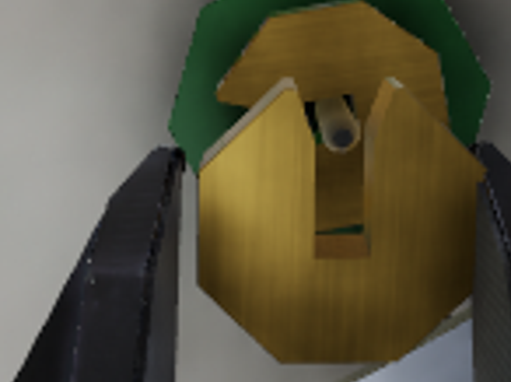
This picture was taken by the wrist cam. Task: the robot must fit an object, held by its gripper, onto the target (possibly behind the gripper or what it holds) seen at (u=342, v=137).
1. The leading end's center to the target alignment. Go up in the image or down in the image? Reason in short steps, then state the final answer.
Leading end at (336, 208), target at (342, 137)
Gap along the axis ≈ 9.9 mm
Pushed straight on, it lands at (332, 193)
Its miss has a component of 56.0 px down in the image
Scale that way ≈ 6.76 px/mm
Offset = 56.0 / 6.76 = 8.3 mm
Answer: Up
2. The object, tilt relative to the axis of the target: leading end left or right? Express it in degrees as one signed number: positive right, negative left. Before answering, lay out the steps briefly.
Leading end at (336, 208)
10 mm back along its center line: (341, 225)
If it were straight, that would be at (341, 225)
The difference has a component of 0.2 px right
At about 7.9 px/mm, that's 0.2 / 7.9 = 0.0 mm
Its back end leans asin(0.0 / 10) = 0° that way
Answer: 0
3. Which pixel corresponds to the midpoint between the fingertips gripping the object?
(340, 147)
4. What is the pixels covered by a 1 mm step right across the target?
7.0
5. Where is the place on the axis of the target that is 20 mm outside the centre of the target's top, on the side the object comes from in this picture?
(352, 162)
